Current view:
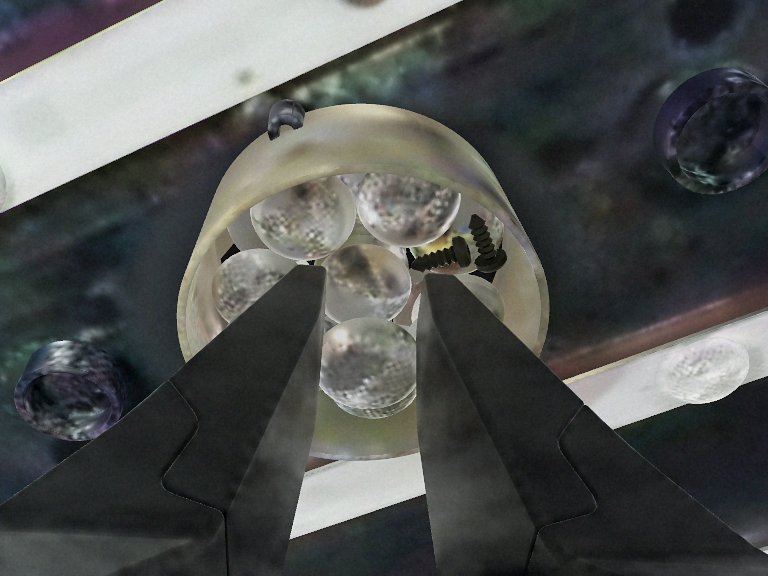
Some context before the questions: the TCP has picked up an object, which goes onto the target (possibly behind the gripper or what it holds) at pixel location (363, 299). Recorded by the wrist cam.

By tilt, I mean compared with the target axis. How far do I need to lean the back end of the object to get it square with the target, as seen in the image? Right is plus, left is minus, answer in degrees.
3°
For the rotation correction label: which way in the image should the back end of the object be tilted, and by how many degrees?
Right, 3°
